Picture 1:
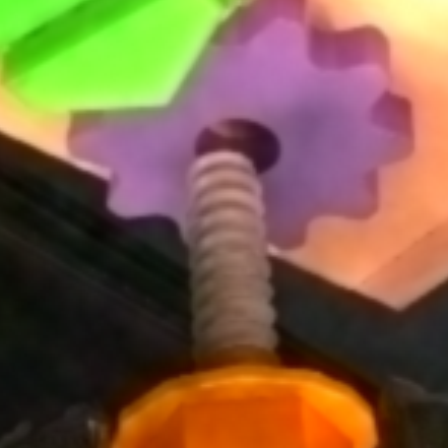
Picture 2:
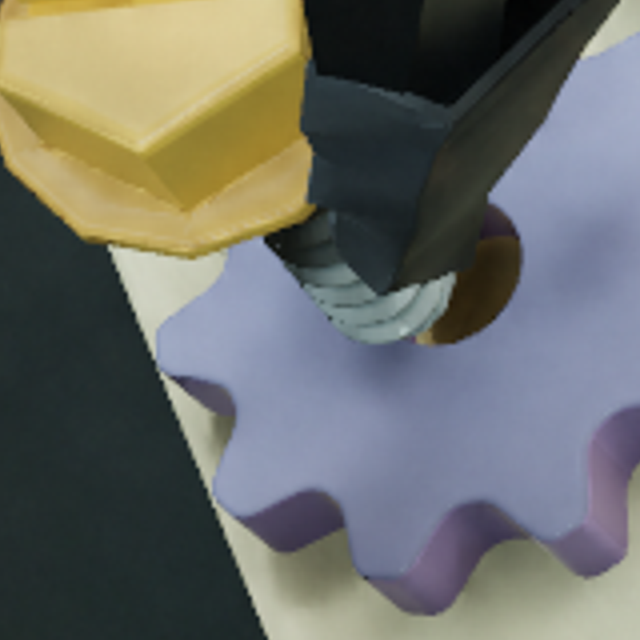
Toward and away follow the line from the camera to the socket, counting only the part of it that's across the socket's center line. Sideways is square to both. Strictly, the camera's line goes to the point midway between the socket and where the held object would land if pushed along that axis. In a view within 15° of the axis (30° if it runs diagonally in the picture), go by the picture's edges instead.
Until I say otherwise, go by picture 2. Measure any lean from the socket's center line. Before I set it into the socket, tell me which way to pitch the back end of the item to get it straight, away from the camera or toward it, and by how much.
Away from the camera by 6°
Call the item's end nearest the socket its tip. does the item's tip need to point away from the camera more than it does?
no
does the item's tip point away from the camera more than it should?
yes
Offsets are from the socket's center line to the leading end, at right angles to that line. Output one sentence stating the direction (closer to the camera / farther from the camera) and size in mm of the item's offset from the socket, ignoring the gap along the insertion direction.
The item is 1.7 mm farther from the camera.
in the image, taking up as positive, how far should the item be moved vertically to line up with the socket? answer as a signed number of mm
+3.9 mm
